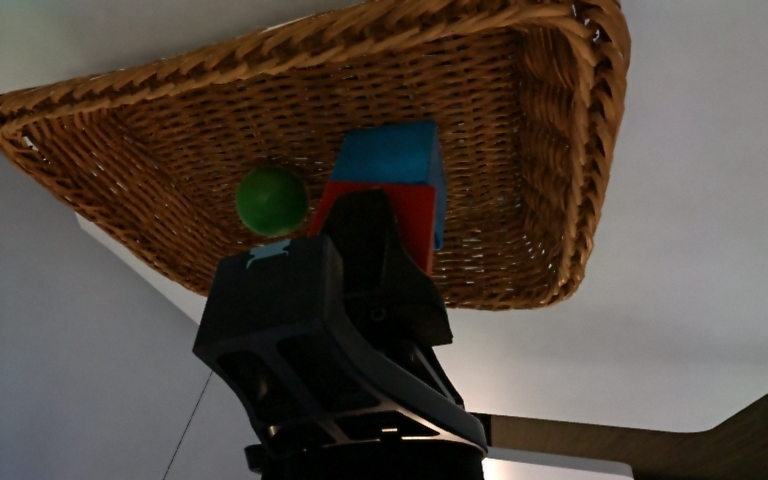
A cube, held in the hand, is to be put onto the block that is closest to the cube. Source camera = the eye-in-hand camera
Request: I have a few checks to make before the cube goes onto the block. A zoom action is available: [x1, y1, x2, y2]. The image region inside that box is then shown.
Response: [290, 120, 480, 310]
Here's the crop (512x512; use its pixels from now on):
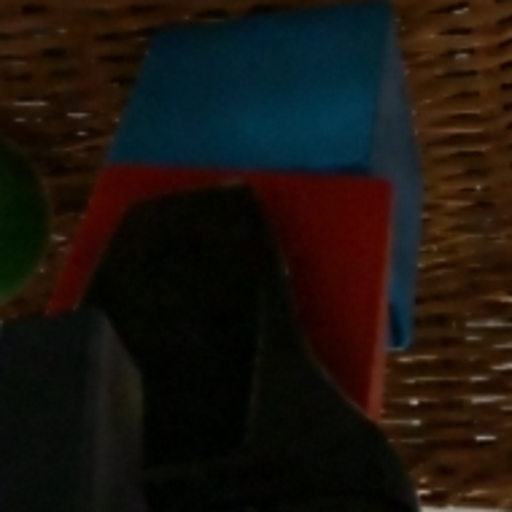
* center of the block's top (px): (261, 274)
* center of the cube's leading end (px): (255, 267)
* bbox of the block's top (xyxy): [90, 159, 413, 361]
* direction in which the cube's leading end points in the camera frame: [0.16, -0.76, 0.63]
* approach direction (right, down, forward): [0.16, -0.76, 0.63]
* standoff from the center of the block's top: 1.5 mm
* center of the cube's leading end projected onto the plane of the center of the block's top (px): (257, 262)
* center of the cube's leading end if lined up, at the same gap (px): (259, 280)
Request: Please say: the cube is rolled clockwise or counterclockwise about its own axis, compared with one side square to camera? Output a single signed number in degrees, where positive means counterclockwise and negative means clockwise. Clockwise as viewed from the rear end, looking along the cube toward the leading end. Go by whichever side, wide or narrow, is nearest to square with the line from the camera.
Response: 13
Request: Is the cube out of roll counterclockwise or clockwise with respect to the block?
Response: clockwise
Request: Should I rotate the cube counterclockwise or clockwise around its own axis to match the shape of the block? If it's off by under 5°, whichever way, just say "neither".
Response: counterclockwise
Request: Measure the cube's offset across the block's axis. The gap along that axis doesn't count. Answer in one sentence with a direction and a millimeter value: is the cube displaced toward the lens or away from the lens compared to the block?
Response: It is displaced 3.1 mm toward the lens.
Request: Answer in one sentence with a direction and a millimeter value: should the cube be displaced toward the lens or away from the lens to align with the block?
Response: It should be displaced 3.1 mm away from the lens.
